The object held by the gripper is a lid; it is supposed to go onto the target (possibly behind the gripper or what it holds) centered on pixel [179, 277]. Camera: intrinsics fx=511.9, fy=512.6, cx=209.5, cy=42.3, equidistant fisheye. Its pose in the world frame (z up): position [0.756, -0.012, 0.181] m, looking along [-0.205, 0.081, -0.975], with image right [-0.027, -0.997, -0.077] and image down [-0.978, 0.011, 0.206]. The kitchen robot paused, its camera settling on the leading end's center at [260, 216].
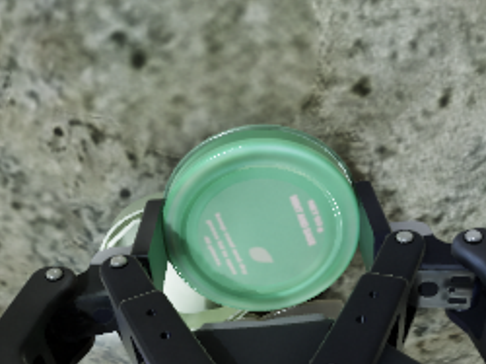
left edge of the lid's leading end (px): [162, 205]
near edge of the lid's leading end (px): [273, 123]
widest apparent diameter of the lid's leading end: 196 px
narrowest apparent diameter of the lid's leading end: 169 px
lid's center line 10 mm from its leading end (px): [261, 229]
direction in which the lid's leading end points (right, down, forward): [0.07, -0.18, 0.98]
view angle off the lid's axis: 30 degrees
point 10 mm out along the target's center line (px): [175, 292]
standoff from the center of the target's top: 3.1 mm
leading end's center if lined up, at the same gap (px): [178, 281]
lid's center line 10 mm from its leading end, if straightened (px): [261, 230]
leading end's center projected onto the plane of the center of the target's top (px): [260, 211]
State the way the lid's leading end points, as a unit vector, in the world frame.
[-0.03, 0.01, -1.00]
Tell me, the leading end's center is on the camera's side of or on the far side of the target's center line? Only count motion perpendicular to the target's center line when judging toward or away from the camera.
camera's side
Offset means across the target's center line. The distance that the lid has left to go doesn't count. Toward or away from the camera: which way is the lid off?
Toward the camera
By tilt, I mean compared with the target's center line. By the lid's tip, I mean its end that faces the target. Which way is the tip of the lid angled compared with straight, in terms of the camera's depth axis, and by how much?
Away from the camera, 2°
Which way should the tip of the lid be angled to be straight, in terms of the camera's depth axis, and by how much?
Toward the camera, 2°
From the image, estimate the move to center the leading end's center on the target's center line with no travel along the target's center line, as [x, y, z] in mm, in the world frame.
[-32.1, 32.2, 0.0]
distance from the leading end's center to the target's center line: 45.5 mm
